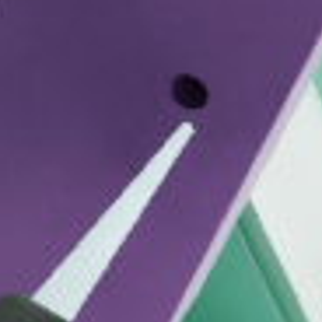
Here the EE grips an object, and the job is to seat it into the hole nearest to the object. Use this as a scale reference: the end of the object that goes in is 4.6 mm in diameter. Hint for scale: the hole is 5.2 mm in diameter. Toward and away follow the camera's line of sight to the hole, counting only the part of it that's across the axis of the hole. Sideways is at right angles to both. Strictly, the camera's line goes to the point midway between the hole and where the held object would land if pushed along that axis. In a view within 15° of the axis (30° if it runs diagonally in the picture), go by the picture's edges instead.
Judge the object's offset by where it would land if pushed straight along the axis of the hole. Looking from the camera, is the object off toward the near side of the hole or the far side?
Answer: Near side

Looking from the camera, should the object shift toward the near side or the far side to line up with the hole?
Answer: Far side

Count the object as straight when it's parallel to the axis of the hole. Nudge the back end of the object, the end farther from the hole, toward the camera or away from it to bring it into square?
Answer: Toward the camera

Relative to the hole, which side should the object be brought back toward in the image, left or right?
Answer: Left
